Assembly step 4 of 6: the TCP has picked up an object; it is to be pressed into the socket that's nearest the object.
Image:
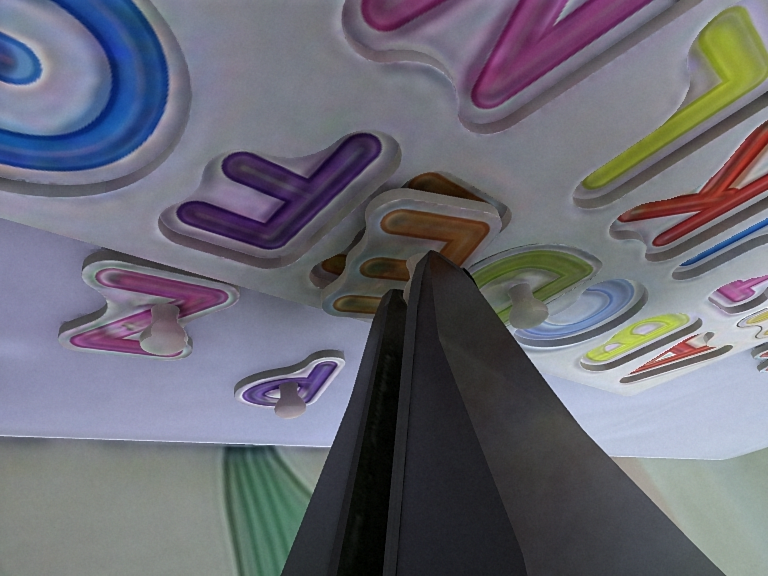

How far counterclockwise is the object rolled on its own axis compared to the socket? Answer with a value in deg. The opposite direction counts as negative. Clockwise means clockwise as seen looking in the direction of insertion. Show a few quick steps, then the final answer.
Across its leading end, its midline runs from (341, 252) to (458, 266)
Matched to the socket, that would run from (351, 240) to (447, 276)
So it's rolled about 18° counterclockwise
=> 18
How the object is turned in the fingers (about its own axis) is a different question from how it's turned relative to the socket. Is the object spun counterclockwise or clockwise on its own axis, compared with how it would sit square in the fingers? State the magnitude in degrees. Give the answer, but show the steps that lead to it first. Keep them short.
Across its leading end, its midline runs from (341, 252) to (458, 266)
Square in the fingers, that would run from (349, 242) to (449, 275)
So it's rolled about 15° counterclockwise
=> 15 deg counterclockwise
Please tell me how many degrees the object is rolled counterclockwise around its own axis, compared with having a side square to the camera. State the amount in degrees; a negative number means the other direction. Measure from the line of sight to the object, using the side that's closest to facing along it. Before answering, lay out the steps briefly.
Across its leading end, its midline runs from (341, 252) to (458, 266)
Square to the camera, that would run from (339, 274) to (467, 244)
So it's rolled about 32° clockwise
=> -32
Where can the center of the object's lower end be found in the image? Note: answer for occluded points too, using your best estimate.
(403, 259)
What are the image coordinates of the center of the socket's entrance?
(408, 249)
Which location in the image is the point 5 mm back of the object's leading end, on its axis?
(407, 277)
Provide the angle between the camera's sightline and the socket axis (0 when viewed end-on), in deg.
55
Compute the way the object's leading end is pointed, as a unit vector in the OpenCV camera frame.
[-0.17, -0.83, 0.53]
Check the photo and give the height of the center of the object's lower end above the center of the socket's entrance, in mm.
2.3
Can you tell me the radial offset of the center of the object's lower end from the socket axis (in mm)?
1.8
